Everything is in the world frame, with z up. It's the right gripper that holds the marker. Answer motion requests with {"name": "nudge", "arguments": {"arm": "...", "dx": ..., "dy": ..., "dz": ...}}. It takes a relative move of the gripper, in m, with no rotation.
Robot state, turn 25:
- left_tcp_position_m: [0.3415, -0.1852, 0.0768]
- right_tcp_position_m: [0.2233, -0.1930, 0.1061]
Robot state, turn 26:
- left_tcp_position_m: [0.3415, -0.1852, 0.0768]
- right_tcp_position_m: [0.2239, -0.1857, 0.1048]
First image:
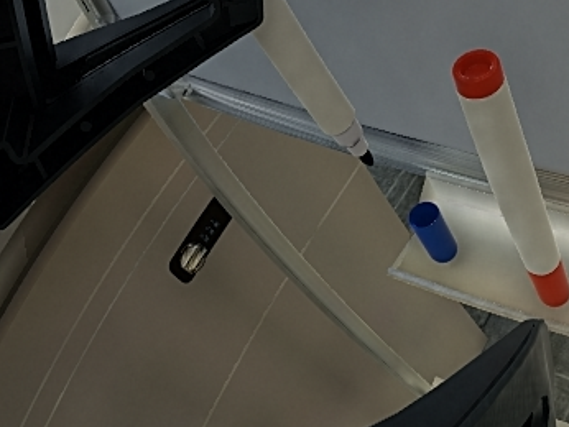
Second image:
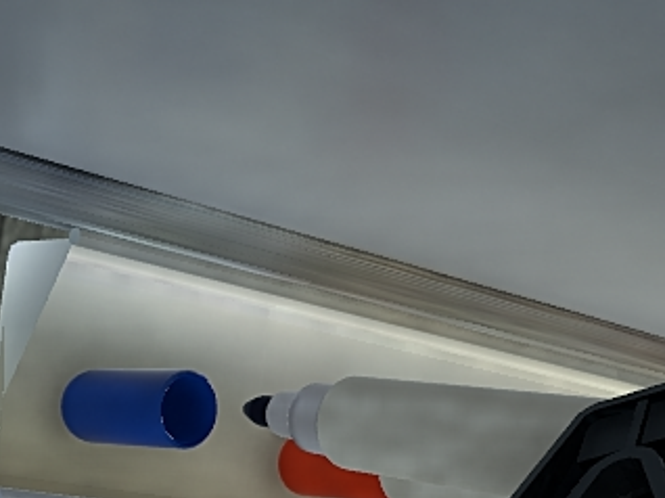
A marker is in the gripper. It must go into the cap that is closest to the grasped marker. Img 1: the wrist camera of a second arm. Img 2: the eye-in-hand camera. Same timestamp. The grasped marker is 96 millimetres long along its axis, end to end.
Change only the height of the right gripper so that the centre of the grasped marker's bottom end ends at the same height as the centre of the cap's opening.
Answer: {"name": "nudge", "arguments": {"arm": "right", "dx": 0.0000, "dy": 0.0000, "dz": -0.0227}}
